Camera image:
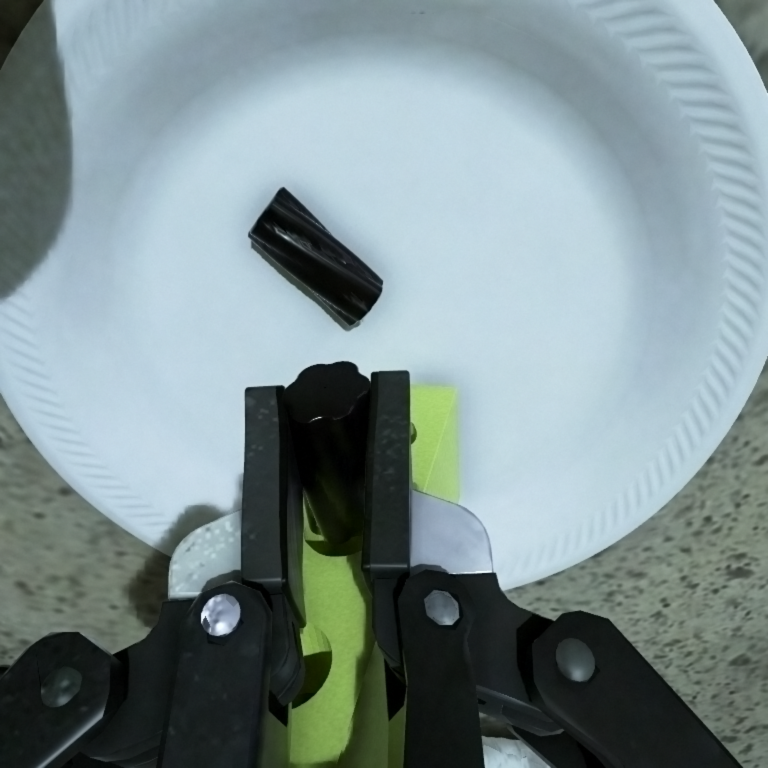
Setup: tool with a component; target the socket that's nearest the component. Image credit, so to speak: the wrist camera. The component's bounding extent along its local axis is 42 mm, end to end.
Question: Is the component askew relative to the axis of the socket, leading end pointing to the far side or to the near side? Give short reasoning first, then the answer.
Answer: If it were straight, the component would be seen about 46° from end-on
It's seen about 33° from end-on
Its tail end leans 46 - 33 = 13° to the near side, so its leading end points to the far side
So: Far side

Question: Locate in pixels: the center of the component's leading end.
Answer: [344, 515]

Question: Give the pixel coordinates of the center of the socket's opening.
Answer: [343, 525]

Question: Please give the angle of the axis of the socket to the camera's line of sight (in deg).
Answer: 45°

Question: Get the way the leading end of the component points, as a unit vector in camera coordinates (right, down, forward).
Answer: [0.05, 0.71, 0.70]

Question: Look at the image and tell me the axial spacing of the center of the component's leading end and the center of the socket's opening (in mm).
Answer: 3.0 mm

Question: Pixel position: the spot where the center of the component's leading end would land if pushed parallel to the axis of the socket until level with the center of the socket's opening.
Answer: [345, 525]
